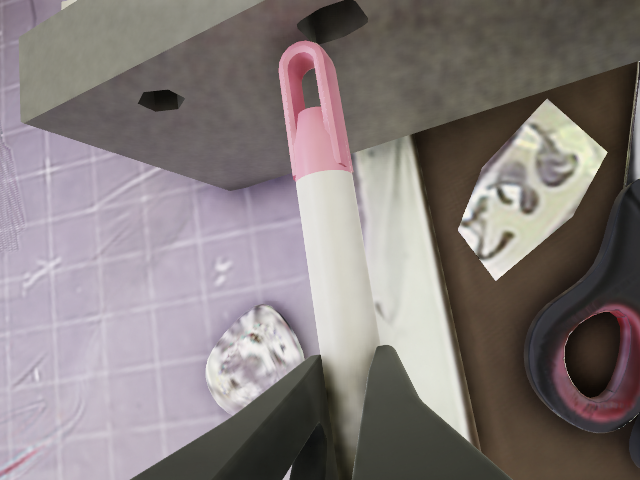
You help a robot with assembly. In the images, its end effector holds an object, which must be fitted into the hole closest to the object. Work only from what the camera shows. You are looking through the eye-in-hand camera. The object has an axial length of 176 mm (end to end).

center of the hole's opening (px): (332, 23)
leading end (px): (303, 48)
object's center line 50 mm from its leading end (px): (335, 254)
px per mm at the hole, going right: 4.3
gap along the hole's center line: 3.2 mm
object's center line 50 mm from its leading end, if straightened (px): (335, 253)
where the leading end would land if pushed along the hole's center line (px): (301, 36)
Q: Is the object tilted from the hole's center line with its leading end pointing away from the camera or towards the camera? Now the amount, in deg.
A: 0°
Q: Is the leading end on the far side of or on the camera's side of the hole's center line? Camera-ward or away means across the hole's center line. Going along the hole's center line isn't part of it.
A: far side
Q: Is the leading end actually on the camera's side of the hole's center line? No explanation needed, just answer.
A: no
